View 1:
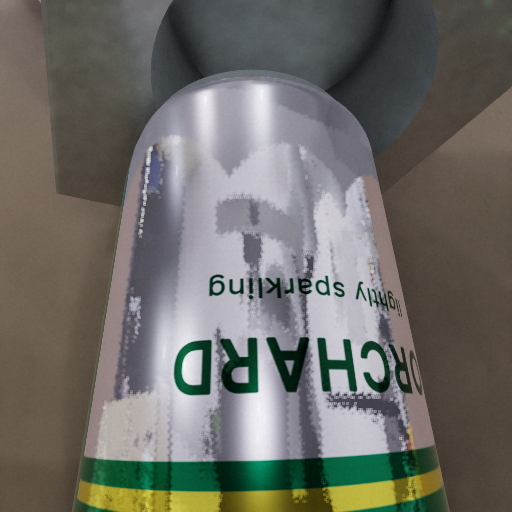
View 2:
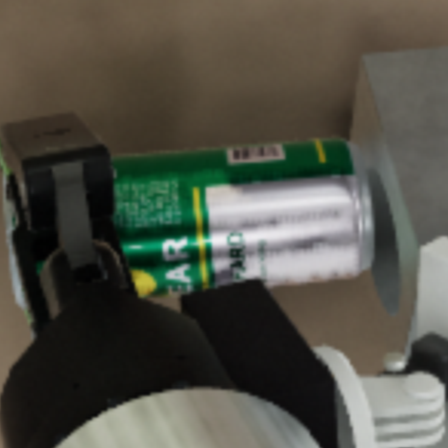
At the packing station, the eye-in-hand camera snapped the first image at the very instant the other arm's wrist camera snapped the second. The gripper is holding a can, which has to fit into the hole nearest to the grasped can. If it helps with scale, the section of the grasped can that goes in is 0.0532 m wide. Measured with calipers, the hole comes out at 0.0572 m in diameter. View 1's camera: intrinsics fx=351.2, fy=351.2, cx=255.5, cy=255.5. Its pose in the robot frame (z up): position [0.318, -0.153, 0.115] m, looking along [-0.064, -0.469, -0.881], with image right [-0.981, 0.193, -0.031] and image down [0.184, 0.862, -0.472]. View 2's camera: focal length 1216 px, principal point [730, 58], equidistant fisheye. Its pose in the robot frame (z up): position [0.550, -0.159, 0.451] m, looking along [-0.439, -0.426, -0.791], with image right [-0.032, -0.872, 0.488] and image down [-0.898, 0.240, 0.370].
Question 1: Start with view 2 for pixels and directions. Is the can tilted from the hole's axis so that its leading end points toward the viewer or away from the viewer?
toward

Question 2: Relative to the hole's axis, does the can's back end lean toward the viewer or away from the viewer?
away

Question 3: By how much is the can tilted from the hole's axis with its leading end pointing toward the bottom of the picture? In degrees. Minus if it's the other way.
1.9

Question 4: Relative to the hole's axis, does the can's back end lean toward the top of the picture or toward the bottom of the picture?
up

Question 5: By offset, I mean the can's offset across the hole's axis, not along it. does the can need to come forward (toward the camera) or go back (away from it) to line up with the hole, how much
forward, 6.0 mm

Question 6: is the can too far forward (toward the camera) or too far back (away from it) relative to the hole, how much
too far back, 6.0 mm

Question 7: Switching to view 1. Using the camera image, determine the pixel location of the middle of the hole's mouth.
[290, 101]

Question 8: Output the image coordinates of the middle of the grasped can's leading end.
[250, 158]

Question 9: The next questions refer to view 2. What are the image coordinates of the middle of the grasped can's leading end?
[362, 205]

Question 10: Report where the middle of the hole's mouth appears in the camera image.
[380, 241]

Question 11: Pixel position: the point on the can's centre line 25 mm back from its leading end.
[298, 211]

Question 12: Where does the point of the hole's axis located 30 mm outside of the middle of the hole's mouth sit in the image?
[302, 251]

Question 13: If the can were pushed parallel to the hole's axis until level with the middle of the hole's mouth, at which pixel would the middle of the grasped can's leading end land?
[371, 204]

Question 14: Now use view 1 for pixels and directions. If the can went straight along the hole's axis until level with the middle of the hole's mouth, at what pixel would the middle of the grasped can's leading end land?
[250, 147]

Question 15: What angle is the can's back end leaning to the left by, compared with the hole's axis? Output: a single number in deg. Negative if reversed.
0.5

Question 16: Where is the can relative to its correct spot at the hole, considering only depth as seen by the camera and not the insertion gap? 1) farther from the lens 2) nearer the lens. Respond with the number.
1

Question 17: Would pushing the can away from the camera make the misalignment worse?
Yes
